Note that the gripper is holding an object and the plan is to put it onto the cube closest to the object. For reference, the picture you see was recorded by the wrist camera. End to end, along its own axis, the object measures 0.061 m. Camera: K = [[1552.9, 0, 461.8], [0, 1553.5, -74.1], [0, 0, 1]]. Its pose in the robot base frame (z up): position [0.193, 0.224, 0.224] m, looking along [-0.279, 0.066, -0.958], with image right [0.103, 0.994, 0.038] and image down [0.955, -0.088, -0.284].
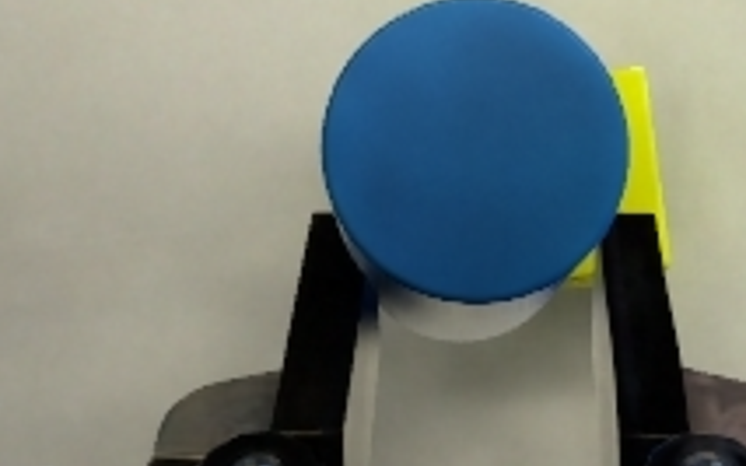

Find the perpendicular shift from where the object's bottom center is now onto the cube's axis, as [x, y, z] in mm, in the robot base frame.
[-5.7, 14.2, 0.0]
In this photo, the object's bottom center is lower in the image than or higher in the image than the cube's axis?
Lower
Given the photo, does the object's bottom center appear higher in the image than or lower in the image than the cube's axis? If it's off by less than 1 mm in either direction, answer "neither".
Lower
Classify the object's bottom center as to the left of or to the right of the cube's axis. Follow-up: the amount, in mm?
13.5 mm left
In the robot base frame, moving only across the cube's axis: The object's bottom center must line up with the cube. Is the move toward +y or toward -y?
+y
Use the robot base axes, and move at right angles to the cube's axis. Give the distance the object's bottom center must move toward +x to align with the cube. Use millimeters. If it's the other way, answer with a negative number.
-5.7
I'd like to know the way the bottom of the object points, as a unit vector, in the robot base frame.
[0.02, 0.00, -1.00]
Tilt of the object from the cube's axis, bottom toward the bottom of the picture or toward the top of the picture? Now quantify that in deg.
1° down
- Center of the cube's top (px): (558, 175)
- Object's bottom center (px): (460, 225)
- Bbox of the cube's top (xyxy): [445, 64, 674, 291]
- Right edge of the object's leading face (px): (573, 225)
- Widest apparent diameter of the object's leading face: 227 px
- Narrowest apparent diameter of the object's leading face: 223 px
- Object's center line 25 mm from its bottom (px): (468, 199)
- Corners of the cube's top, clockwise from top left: (445, 83), (645, 64), (674, 269), (466, 291)
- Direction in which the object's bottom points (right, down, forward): [-0.04, 0.31, 0.95]
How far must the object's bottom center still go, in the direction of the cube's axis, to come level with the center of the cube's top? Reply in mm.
Can't tell exactly when looking along the axis: roughly 0 to 12 mm. A look from the side would help.
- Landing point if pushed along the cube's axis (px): (459, 227)
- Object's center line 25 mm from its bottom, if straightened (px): (468, 204)
